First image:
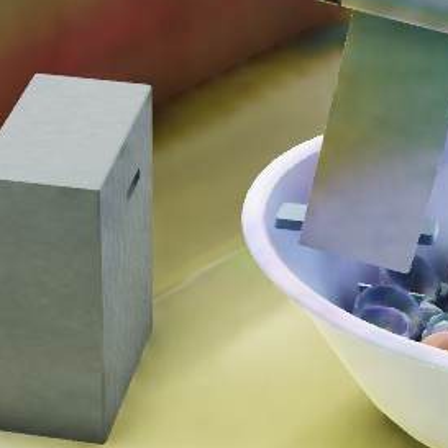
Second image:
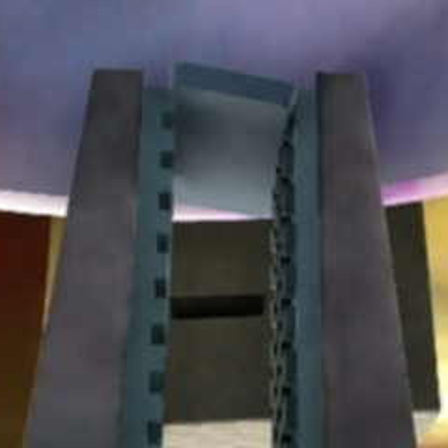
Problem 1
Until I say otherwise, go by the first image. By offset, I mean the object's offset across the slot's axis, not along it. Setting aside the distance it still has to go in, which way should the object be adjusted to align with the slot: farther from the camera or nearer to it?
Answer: Nearer
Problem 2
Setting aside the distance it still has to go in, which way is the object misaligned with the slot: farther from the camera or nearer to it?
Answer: Farther
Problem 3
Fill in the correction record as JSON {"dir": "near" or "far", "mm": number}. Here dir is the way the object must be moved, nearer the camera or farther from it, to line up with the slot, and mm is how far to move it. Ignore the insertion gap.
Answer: {"dir": "near", "mm": 1.5}
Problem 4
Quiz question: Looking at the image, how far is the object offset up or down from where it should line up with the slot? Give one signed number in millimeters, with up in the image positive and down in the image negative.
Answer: -2.8 mm
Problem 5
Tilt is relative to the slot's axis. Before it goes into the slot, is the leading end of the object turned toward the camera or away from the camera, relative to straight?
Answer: away
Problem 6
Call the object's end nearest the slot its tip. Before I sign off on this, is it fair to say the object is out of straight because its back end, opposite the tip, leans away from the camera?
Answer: No
